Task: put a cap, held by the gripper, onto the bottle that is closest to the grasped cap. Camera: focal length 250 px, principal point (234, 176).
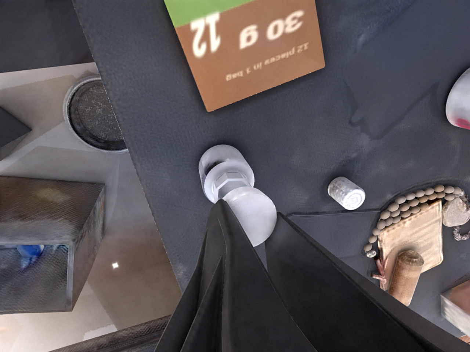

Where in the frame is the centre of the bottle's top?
(233, 195)
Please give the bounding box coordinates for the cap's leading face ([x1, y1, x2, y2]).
[215, 185, 268, 237]
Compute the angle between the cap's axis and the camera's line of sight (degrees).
29
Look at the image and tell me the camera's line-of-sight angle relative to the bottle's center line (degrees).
33
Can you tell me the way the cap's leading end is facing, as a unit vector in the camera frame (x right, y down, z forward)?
[-0.28, -0.25, 0.93]
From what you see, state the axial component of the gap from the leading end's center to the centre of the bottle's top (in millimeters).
18.5
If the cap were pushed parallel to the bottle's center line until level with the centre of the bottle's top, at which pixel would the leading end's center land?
(234, 193)
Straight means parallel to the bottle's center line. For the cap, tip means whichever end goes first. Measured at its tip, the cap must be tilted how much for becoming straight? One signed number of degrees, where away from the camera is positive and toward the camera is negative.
-9°
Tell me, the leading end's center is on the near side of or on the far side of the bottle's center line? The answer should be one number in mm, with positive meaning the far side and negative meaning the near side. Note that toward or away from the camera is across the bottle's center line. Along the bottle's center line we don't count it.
-0.8
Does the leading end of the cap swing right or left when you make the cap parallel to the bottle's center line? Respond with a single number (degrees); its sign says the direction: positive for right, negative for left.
7
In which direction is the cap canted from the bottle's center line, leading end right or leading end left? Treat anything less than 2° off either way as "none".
left
